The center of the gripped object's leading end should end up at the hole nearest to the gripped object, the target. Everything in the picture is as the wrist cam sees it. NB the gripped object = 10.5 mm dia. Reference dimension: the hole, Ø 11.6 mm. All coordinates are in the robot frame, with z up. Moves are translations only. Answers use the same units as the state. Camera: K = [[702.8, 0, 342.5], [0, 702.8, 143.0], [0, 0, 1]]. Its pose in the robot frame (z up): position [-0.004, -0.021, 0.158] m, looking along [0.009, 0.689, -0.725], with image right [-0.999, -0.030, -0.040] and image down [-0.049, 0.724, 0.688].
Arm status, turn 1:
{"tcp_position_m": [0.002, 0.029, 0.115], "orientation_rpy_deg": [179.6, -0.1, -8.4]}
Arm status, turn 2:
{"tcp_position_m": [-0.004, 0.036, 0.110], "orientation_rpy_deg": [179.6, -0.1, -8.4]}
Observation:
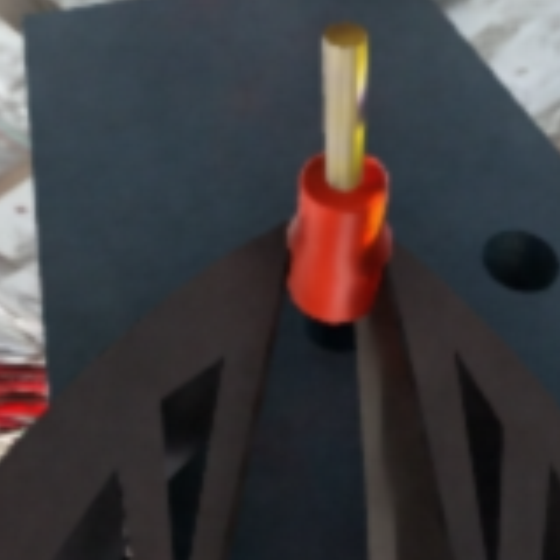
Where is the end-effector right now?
[-0.004, 0.036, 0.110]
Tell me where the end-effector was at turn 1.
[0.002, 0.029, 0.115]
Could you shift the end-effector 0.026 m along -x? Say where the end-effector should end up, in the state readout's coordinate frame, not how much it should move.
[-0.030, 0.036, 0.110]
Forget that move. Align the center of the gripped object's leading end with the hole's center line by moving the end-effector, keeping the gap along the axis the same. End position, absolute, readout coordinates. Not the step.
[-0.005, 0.036, 0.100]
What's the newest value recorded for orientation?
[179.6, -0.1, -8.4]
